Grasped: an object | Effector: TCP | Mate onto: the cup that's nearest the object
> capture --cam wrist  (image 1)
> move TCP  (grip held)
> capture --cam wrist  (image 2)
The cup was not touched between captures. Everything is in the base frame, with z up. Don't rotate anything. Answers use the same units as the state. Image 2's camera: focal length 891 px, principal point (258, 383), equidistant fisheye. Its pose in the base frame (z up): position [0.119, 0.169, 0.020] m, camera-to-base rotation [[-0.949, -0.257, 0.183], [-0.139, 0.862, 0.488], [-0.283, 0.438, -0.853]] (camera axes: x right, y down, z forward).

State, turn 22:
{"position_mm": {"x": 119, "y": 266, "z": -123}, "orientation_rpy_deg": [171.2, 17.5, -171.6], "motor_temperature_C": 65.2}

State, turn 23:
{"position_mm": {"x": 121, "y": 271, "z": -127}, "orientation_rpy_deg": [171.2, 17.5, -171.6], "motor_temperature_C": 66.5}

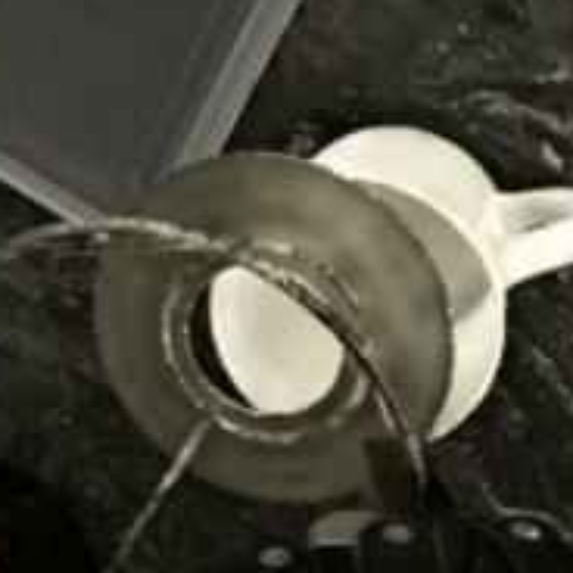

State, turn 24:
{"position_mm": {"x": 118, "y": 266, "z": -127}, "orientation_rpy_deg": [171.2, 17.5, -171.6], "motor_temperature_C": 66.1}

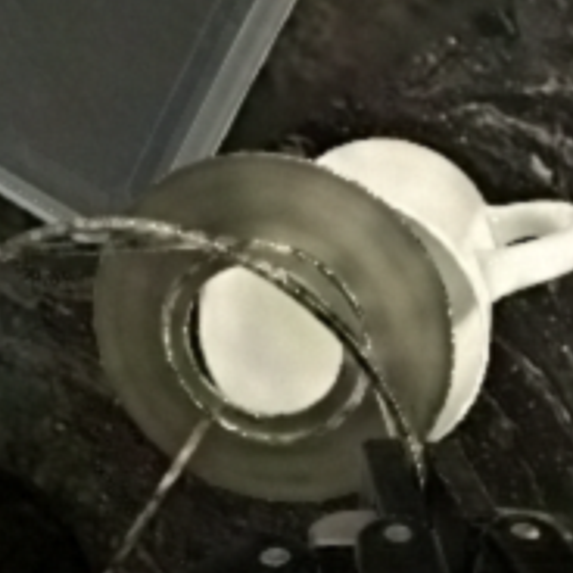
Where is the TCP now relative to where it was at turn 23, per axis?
{"x": -3, "y": -5, "z": 0}
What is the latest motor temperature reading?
66.1 C
